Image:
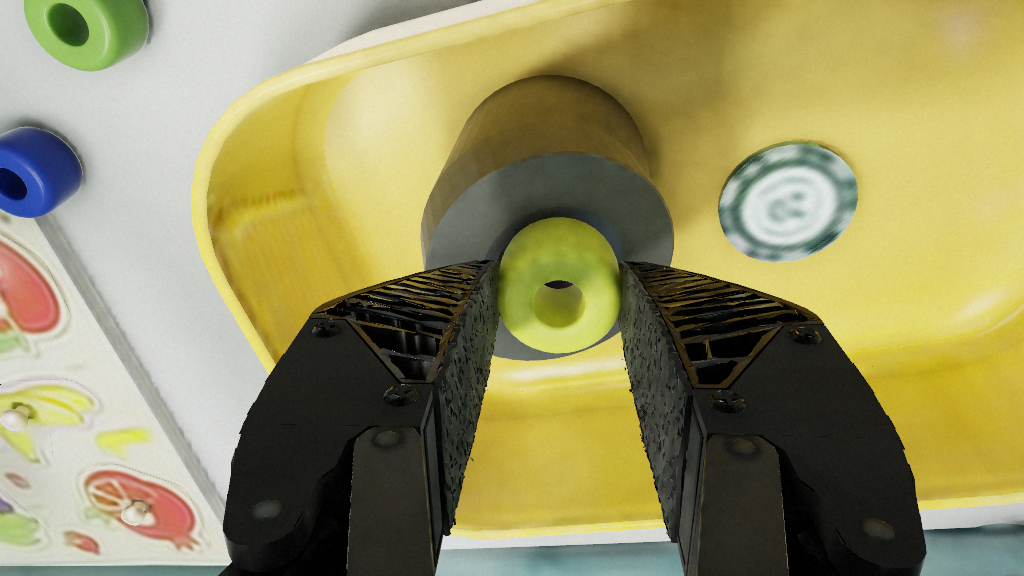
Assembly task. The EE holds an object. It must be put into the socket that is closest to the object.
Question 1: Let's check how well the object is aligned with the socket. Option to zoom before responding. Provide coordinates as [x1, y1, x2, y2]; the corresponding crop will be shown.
[420, 110, 670, 360]
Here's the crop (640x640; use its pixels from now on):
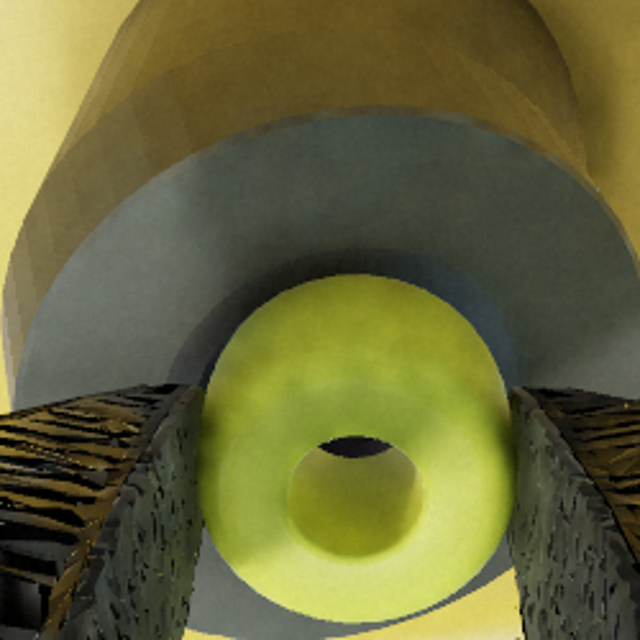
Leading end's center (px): [354, 401]
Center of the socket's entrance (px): [340, 406]
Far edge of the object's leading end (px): [395, 518]
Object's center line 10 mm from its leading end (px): [355, 449]
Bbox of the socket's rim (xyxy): [192, 277, 486, 523]
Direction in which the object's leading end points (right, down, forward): [0.06, -0.46, 0.88]
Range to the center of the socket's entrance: 17.4 cm
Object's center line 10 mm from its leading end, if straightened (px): [380, 465]
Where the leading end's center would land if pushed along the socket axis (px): [335, 353]
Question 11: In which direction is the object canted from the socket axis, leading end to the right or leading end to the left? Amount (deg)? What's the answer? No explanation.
9° right
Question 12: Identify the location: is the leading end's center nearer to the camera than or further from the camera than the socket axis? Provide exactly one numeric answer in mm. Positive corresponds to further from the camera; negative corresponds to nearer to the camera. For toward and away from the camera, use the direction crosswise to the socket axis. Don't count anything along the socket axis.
-6
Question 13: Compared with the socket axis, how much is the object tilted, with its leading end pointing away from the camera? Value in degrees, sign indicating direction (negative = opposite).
+14
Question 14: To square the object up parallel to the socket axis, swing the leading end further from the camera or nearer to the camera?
Nearer
